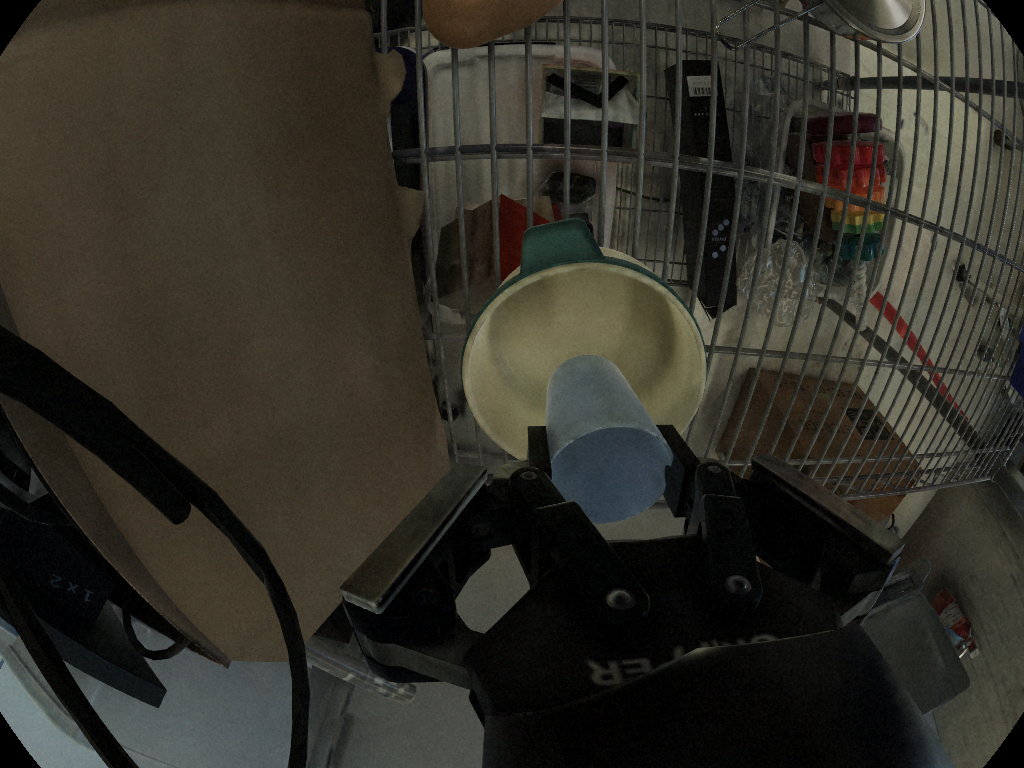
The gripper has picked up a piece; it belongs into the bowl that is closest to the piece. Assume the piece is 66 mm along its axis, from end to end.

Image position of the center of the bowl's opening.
[586, 387]
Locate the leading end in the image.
[585, 388]
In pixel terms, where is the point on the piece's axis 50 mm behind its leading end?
[602, 452]
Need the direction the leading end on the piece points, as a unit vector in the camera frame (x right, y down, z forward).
[0.01, -0.49, 0.87]
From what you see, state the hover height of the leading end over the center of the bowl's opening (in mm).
2.1 mm
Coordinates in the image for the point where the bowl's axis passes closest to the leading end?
[586, 389]
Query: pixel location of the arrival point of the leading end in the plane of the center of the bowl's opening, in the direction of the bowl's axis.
[585, 386]
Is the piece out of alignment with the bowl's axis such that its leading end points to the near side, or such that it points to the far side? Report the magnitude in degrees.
Far side, 2 degrees
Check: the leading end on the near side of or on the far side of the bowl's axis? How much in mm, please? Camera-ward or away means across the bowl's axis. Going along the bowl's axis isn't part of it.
Near side, 0.7 mm
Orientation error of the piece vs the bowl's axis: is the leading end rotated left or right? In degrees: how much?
Left, 6 degrees
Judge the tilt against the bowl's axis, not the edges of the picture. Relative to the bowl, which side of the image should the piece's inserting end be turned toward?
Right
